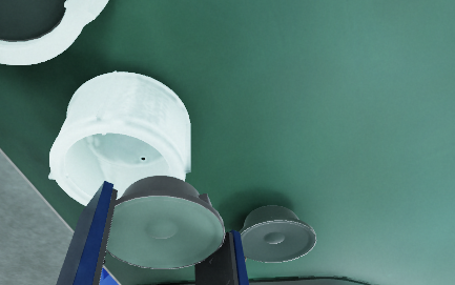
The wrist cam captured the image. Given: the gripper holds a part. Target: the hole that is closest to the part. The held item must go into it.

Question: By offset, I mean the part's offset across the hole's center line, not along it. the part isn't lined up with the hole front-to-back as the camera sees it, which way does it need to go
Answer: forward, toward the camera
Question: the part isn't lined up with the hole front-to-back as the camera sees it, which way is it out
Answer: back, away from the camera
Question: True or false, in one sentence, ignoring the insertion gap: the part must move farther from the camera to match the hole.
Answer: False, it must not move farther from the camera.
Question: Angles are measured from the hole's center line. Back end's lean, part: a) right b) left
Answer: a
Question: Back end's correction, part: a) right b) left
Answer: b
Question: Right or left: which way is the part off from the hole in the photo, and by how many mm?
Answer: Right, 21.7 mm
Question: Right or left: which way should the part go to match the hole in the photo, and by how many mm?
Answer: Left, 21.7 mm
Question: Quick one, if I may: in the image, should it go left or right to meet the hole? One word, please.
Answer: left
